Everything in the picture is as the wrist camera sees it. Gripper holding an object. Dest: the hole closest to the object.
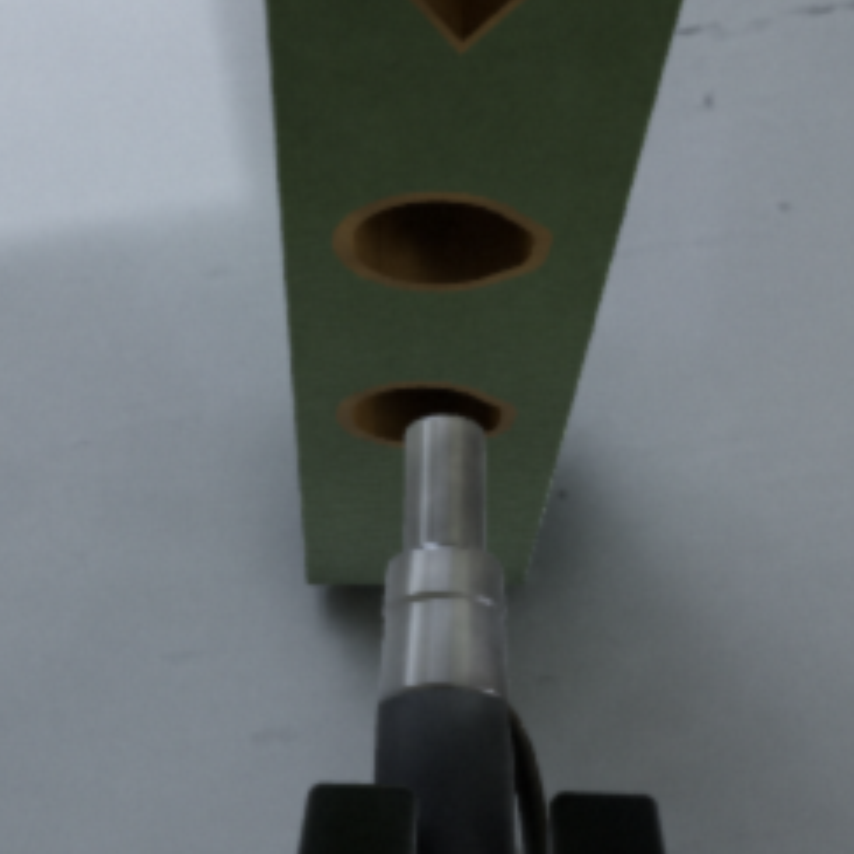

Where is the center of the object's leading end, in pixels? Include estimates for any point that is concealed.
(445, 430)

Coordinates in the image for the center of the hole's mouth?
(442, 244)

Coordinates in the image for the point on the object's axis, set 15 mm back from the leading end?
(444, 614)

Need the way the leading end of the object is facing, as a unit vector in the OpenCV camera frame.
[-0.01, -0.89, 0.46]

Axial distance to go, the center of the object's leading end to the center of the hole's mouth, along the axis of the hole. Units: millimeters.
22 mm

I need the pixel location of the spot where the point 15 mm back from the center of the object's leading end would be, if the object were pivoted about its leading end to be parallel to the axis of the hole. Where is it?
(445, 617)

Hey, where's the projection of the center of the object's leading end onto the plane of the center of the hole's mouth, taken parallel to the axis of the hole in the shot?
(443, 183)

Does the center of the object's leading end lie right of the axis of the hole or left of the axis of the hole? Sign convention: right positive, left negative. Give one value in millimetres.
0

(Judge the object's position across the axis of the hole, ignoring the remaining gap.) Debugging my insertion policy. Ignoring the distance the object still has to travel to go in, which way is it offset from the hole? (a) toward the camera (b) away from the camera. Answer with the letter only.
a
